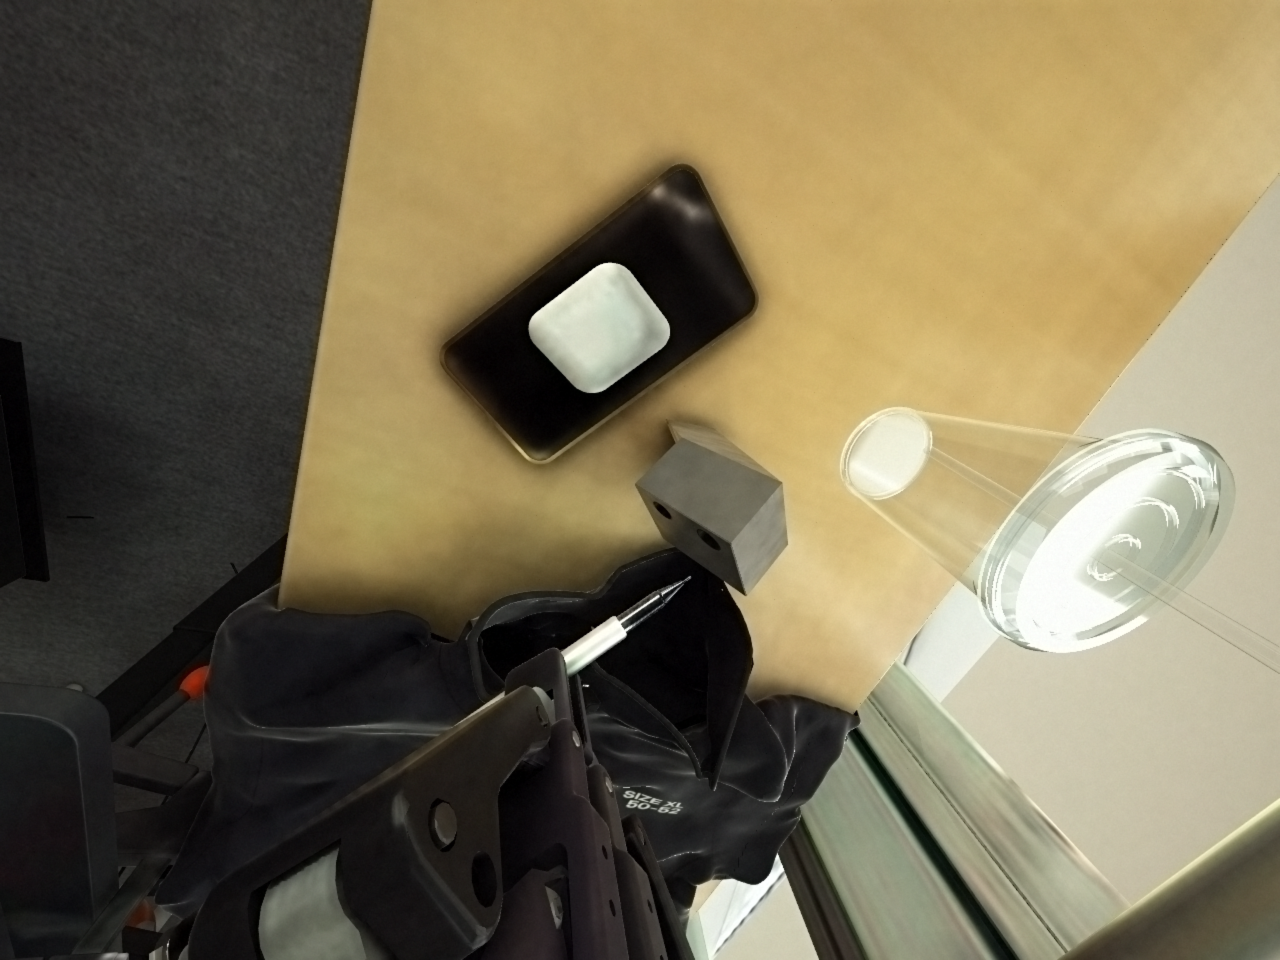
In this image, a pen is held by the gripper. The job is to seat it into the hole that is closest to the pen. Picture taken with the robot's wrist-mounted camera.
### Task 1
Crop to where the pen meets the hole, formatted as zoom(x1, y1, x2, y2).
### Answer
zoom(580, 510, 760, 690)
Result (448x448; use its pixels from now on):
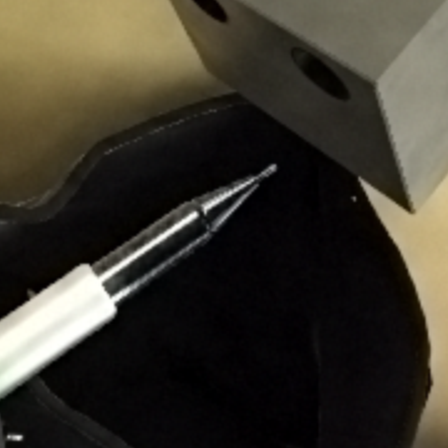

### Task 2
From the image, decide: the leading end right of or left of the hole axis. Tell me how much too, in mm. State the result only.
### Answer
Right, 4 mm

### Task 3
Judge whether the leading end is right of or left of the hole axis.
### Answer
Right

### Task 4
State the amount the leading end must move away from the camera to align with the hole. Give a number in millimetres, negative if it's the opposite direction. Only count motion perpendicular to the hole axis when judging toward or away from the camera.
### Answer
-6

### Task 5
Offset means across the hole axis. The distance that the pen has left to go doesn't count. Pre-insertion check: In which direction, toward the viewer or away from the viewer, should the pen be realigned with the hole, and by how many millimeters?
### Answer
Toward the viewer, 6 mm

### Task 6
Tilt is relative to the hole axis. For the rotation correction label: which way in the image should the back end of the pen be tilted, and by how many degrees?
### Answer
Right, 13°

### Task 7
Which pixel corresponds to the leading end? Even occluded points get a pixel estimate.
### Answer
(275, 166)

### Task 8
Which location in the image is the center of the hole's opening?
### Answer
(319, 74)

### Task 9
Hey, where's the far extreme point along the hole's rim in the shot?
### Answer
(313, 81)

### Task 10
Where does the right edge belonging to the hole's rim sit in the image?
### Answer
(345, 97)

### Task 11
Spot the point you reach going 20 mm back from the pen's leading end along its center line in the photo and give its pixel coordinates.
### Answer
(176, 235)

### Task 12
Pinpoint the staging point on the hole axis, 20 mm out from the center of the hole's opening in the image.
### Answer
(241, 162)

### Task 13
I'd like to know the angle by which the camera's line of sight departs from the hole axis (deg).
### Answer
73°

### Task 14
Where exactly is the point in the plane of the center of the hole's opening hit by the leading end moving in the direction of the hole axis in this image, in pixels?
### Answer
(333, 98)
